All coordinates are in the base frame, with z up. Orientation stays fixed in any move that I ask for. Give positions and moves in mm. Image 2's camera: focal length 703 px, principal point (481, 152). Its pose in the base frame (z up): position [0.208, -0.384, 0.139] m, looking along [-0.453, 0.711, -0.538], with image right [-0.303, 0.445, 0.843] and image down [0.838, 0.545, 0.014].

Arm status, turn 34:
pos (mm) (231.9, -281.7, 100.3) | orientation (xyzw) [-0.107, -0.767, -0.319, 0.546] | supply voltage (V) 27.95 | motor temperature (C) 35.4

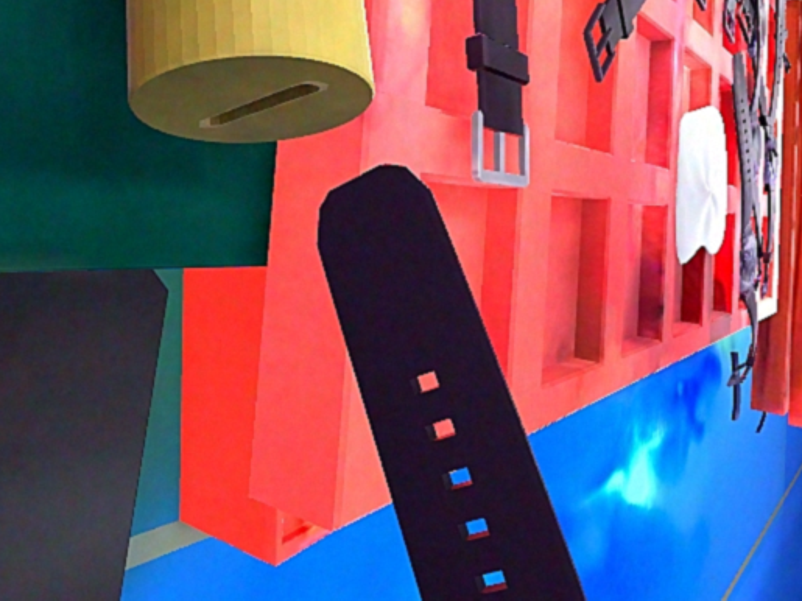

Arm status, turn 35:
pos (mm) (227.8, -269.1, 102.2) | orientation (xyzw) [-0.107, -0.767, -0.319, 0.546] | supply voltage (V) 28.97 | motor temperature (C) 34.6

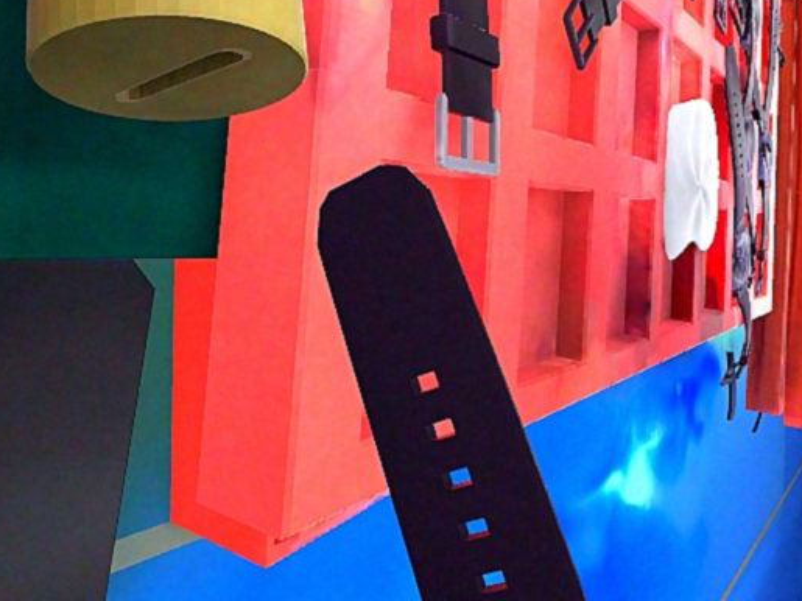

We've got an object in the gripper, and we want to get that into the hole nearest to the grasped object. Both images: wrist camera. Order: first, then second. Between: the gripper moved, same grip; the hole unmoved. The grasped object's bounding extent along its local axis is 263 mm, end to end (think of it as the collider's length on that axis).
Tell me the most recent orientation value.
[-0.107, -0.767, -0.319, 0.546]

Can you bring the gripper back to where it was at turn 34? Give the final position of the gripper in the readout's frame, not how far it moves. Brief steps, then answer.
Now at (227.8, -269.1, 102.2)
Move by (4.1, -12.6, -1.9)
x: 227.8 + 4.1 = 231.9
y: -269.1 - 12.6 = -281.7
z: 102.2 - 1.9 = 100.3
So: (231.9, -281.7, 100.3)
